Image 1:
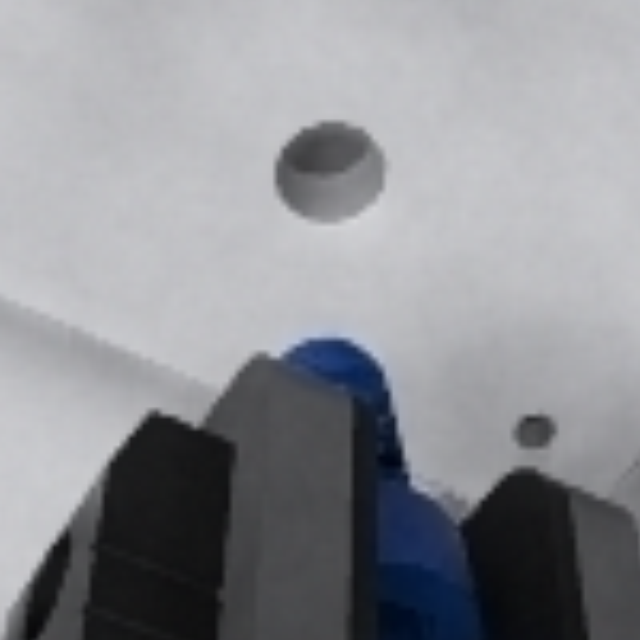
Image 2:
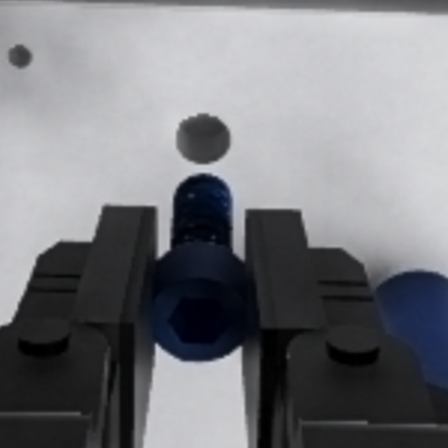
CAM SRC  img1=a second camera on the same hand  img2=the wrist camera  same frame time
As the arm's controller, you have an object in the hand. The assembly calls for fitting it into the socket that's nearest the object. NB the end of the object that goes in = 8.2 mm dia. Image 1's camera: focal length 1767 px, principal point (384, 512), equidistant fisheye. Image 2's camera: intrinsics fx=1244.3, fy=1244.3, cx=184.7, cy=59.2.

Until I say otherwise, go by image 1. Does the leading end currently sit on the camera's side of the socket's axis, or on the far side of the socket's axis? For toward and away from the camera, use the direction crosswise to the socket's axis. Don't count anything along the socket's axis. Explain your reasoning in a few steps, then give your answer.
Image 1: leading end at (327, 386), socket at (331, 174)
Image 2: leading end at (202, 197), socket at (202, 139)
Let g be the gap along the axis, d the offset away from image 1's camera, and s the offset to the right in image 1
s ≈ -2.8 mm
In image 1 it looks 14.4 mm out along the axis: 0.44 g + 0.9 d + 0.02 s = 14.4
In image 2 it looks 8.2 mm out along the axis: 0.47 g - 0.7 d + 0.53 s = 8.2
Solving: g = 25.8 mm, d = 3.5 mm
=> Far side
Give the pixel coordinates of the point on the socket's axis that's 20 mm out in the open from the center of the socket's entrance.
(353, 296)
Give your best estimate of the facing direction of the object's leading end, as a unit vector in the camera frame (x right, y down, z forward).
[-0.12, -0.59, 0.80]
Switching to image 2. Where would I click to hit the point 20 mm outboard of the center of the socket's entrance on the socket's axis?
(201, 203)
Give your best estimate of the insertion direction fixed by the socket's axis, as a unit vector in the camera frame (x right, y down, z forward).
[0.02, -0.41, 0.91]
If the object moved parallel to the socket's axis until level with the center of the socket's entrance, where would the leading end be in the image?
(204, 115)
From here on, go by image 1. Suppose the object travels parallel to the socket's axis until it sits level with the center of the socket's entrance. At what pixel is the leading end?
(302, 217)
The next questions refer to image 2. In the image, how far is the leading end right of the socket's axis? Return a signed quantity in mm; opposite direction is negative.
0.2
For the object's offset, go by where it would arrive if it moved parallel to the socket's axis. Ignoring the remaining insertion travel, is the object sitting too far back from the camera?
No.
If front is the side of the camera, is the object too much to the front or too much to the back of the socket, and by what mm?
Too much to the front, 4.4 mm.
